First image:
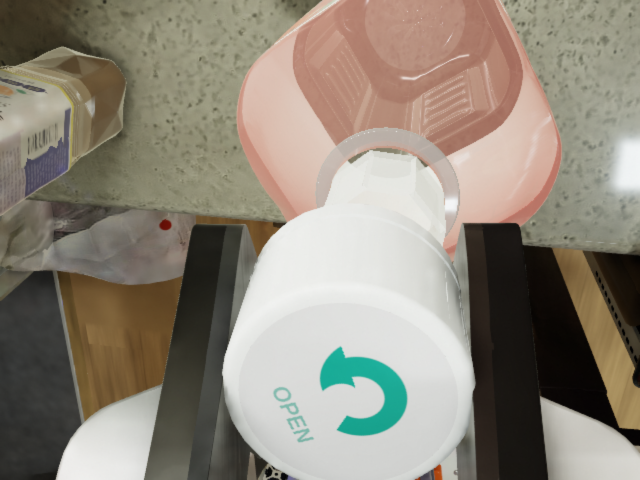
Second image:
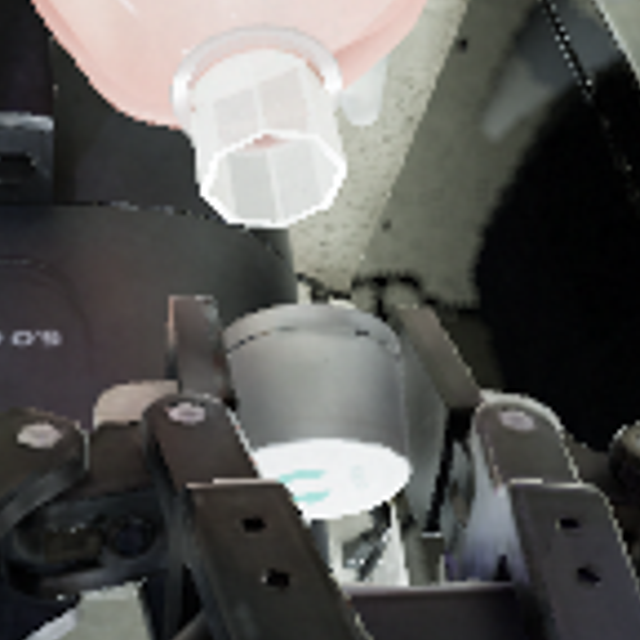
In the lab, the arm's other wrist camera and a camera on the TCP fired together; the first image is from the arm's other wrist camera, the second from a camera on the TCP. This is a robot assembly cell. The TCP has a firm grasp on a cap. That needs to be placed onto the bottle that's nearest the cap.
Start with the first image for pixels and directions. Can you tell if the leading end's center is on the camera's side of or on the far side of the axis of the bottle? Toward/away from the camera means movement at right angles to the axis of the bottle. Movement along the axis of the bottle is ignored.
camera's side
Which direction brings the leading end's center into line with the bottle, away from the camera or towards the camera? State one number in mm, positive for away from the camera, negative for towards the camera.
6
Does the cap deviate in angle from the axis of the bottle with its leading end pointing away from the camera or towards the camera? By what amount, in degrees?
away, 2.5°
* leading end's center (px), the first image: (354, 300)
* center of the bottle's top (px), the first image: (380, 243)
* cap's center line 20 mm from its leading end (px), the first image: (347, 383)
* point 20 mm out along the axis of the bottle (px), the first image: (372, 296)
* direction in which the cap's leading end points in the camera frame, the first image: [0.09, -0.42, 0.90]
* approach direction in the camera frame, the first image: [0.16, -0.45, 0.88]
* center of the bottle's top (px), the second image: (273, 180)
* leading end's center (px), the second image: (304, 355)
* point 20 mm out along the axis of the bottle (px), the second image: (290, 270)
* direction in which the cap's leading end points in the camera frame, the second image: [0.01, -0.85, 0.52]
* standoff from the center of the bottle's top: 32 mm
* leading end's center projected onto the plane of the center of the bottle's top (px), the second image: (277, 206)
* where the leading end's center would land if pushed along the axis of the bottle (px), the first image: (372, 212)
